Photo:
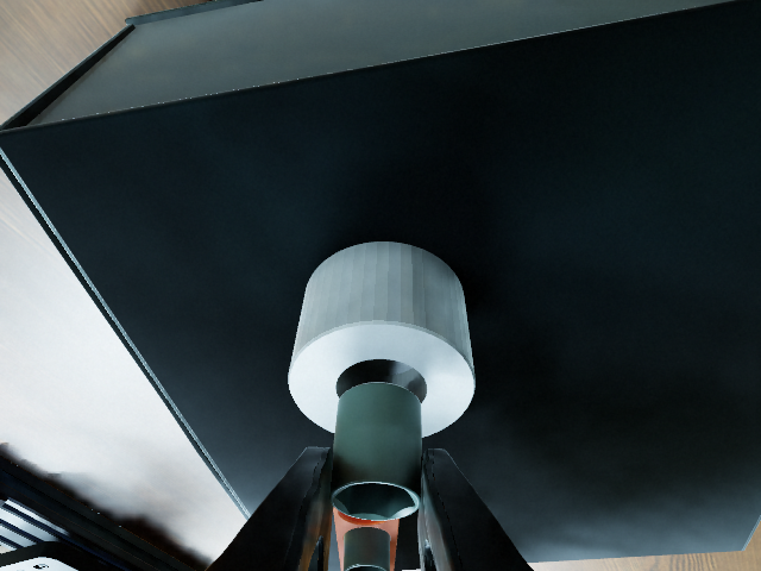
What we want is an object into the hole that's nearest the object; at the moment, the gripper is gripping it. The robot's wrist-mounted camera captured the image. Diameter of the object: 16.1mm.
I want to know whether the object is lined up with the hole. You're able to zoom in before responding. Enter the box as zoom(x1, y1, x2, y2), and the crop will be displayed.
zoom(260, 340, 470, 550)
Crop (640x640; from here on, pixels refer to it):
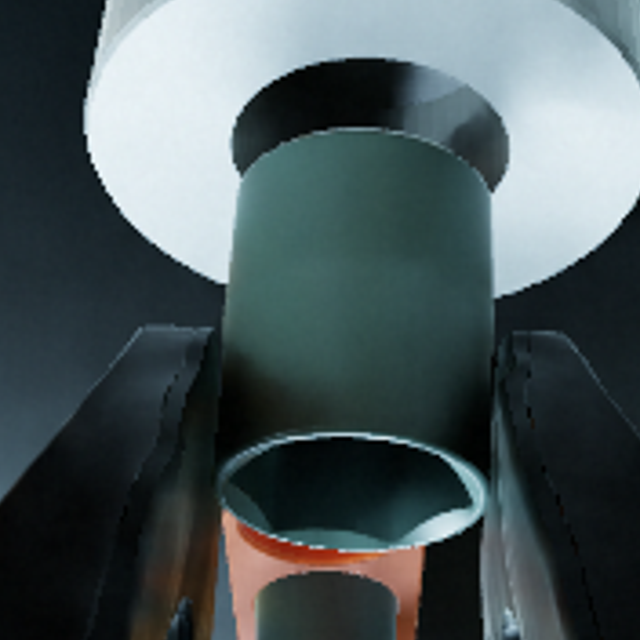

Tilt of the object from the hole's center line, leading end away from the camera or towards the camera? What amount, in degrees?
4.9° towards

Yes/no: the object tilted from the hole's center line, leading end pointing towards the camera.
Yes

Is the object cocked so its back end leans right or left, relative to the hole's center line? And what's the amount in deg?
0.4° left

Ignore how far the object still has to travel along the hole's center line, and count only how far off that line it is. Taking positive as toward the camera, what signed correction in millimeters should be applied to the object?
-1 mm
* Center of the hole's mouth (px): [369, 152]
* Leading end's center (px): [364, 197]
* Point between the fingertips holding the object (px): [351, 433]
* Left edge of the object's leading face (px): [237, 191]
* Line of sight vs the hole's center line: 51.1°
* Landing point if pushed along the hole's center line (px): [366, 144]
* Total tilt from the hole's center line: 4.9°
